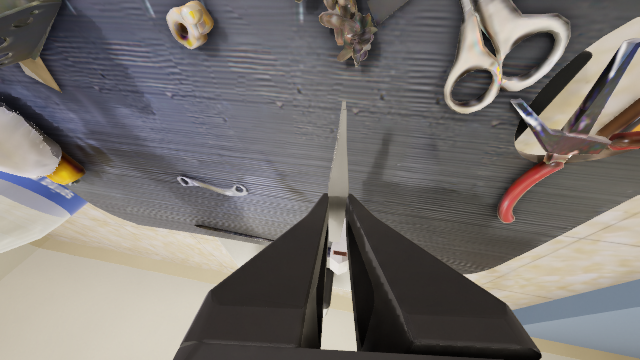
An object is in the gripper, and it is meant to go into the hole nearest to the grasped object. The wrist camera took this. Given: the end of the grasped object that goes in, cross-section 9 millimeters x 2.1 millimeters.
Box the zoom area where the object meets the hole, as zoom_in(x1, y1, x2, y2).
zoom_in(280, 180, 380, 280)
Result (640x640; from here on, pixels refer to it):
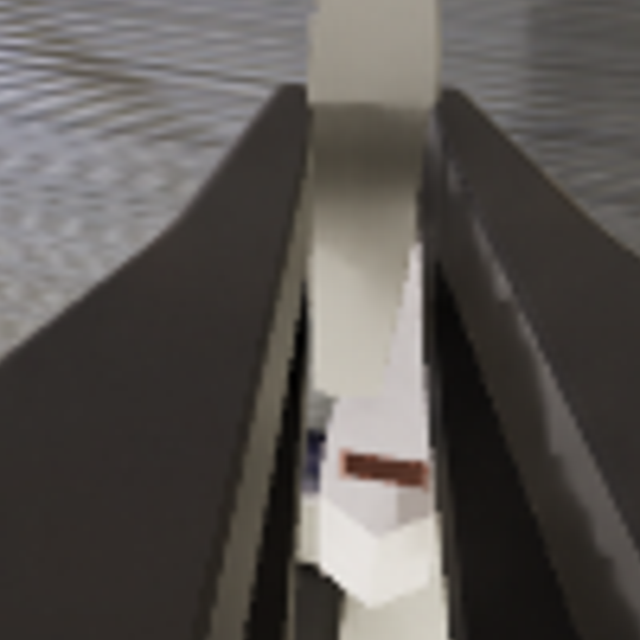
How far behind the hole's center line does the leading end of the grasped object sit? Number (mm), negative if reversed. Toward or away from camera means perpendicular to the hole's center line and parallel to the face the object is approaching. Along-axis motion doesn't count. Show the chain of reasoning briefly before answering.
Leading end at (349, 388), hole at (382, 469)
Gap along the axis ≈ 16.1 mm
Pushed straight in, it lands at (347, 444)
Its miss has a component of 20.8 px away from the viewer
Scale that way ≈ 7.44 px/mm
Offset = 20.8 / 7.44 = 2.8 mm
Answer: 2.8
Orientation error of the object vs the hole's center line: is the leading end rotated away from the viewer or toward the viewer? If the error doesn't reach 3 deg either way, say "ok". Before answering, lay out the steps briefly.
If it were straight, the object would be seen about 26° from end-on
It's seen about 21° from end-on
Its tail end leans 26 - 21 = 5° toward the viewer, so its leading end points away from the viewer
Answer: Away
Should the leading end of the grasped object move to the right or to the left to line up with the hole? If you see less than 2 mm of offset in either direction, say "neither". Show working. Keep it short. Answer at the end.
Leading end at (349, 388), hole at (382, 469)
Gap along the axis ≈ 16.1 mm
Pushed straight in, it lands at (347, 444)
Its miss has a component of 37.2 px to the left
Scale that way ≈ 7.66 px/mm
Offset = 37.2 / 7.66 = 4.9 mm
Answer: Right
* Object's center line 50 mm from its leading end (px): (362, 184)
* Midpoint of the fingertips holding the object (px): (366, 142)
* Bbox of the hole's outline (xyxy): [342, 452, 422, 487]
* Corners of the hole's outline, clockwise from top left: (345, 452), (422, 463), (420, 487), (342, 475)
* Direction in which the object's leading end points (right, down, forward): [0.03, 0.62, 0.78]
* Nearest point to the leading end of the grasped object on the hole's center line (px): (387, 414)
